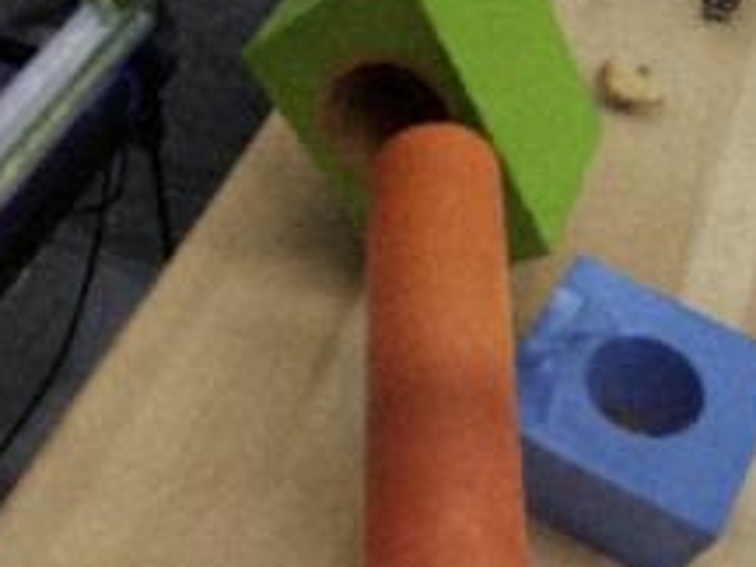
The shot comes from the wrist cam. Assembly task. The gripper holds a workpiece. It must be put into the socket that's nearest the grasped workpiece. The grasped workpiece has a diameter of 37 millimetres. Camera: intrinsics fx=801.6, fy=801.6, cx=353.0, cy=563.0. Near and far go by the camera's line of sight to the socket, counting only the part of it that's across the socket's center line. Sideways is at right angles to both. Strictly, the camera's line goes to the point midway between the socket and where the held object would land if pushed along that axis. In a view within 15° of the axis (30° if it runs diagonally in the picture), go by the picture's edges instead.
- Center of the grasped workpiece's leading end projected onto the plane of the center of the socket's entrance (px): (453, 144)
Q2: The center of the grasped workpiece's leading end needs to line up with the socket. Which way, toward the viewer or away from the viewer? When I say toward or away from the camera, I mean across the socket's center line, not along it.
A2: Away
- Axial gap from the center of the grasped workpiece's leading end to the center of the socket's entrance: 16 mm
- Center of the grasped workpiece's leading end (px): (433, 180)
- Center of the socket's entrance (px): (389, 133)
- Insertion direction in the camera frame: [0.39, -0.83, 0.41]
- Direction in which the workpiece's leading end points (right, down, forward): [0.02, -0.92, 0.39]
